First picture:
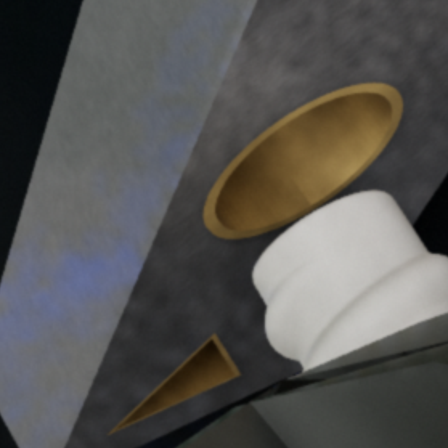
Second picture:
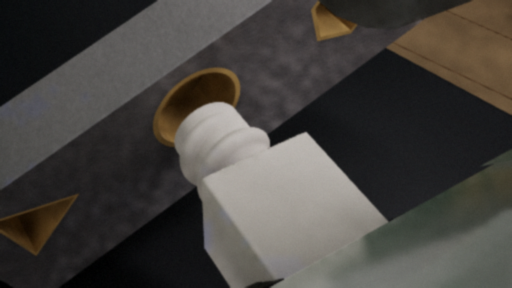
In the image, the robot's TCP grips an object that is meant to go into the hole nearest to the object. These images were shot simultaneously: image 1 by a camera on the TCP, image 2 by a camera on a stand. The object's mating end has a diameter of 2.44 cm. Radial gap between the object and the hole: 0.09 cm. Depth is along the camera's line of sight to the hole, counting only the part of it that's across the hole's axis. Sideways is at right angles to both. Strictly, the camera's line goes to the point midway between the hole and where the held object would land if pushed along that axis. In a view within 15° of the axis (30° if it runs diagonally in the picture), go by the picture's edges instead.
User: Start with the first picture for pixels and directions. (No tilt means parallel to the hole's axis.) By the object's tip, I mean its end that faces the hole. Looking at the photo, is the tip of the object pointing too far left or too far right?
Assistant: It's pointing too far right.
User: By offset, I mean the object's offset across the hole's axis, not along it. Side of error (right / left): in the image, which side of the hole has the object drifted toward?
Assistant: Left
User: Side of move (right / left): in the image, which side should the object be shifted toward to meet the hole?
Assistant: Right
